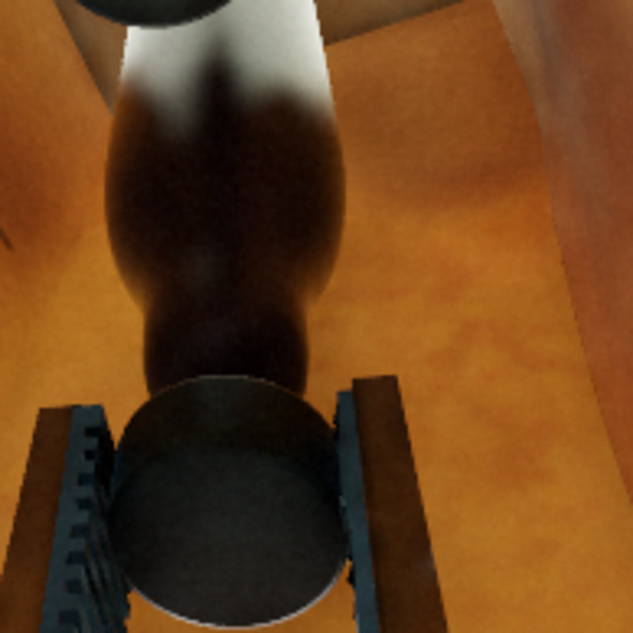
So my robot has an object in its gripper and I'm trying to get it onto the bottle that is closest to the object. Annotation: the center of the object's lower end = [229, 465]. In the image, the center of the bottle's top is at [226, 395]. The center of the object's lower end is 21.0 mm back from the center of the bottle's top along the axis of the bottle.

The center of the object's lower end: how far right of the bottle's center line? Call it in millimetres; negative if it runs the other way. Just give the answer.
0

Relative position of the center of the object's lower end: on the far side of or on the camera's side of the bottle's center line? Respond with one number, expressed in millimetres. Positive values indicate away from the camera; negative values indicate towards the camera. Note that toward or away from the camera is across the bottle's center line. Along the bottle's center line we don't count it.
-4

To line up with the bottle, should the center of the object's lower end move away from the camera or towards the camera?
away

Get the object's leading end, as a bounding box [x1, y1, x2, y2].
[116, 372, 344, 550]

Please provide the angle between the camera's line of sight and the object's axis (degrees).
41°

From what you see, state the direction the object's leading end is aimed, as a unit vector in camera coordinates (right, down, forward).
[0.10, -0.44, 0.89]

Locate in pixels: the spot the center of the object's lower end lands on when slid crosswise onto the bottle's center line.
[227, 489]

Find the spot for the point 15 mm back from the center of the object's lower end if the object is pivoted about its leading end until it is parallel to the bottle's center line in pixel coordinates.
[230, 544]

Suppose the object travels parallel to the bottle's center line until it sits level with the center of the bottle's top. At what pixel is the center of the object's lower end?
[227, 372]
